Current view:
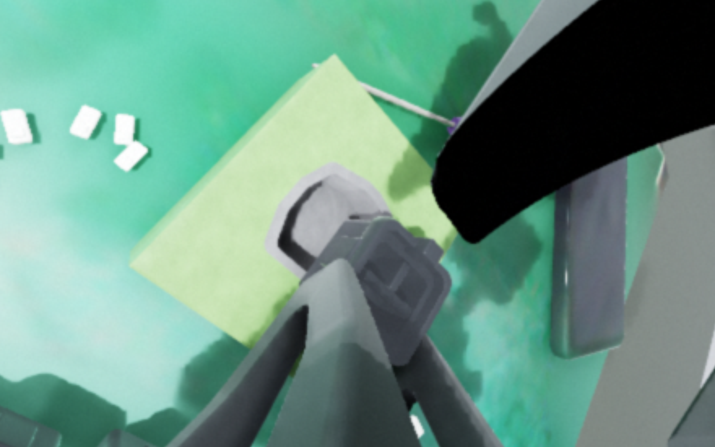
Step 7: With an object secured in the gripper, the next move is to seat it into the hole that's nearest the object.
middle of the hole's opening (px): (338,236)
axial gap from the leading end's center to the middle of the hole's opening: 2.3 mm
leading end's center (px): (352,277)
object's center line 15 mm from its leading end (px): (379,286)
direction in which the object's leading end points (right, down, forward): [-0.52, 0.05, 0.85]

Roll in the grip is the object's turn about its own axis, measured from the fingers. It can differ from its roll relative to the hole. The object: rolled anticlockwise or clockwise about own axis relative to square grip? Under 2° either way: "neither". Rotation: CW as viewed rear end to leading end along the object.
neither
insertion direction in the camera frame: [-0.52, 0.04, 0.85]

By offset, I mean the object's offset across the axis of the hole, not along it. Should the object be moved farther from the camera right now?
No

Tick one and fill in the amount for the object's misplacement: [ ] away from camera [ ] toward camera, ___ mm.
Away from camera, 6.9 mm
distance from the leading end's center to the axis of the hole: 12.8 mm
